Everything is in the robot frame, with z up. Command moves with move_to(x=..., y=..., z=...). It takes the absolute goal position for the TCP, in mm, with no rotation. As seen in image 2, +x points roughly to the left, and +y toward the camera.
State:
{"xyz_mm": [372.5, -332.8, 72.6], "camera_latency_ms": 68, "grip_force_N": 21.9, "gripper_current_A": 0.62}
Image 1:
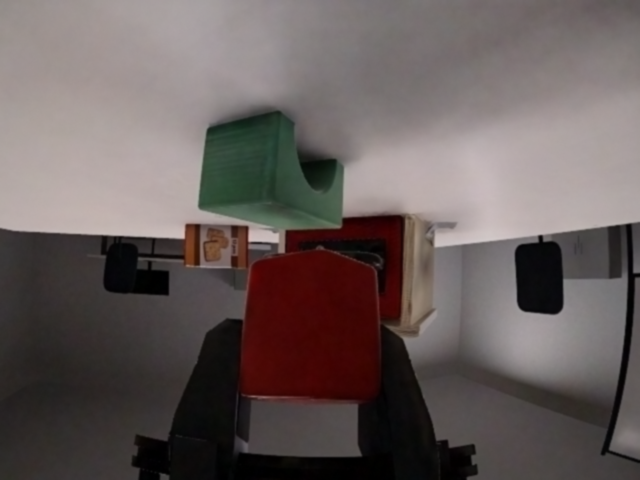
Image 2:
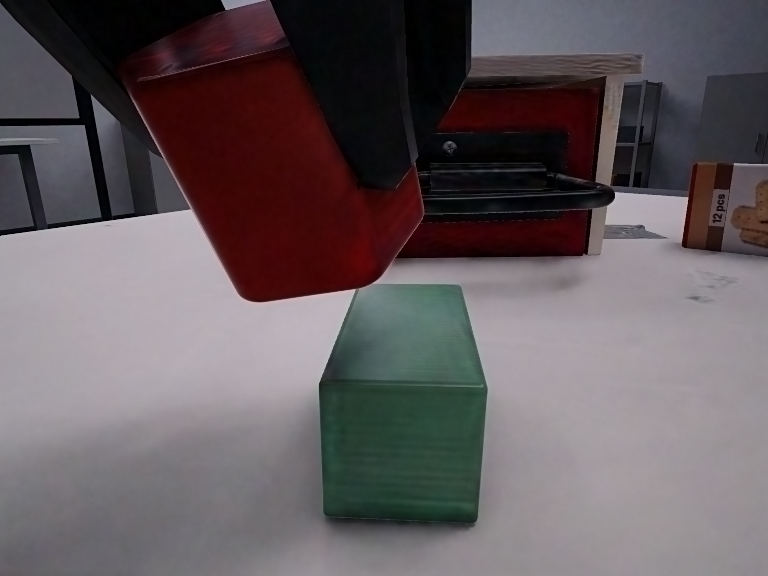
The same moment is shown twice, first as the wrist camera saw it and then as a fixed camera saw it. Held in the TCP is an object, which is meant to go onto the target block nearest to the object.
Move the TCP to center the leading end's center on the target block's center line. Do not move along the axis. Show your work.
Now at [372.5, -332.8, 72.6]
Move by [-17.6, -7.1, 0.0]
x: 372.5 - 17.6 = 354.9
y: -332.8 - 7.1 = -339.9
z: 72.6 + 0.0 = 72.6
Final answer: move_to(x=354.9, y=-339.9, z=72.6)
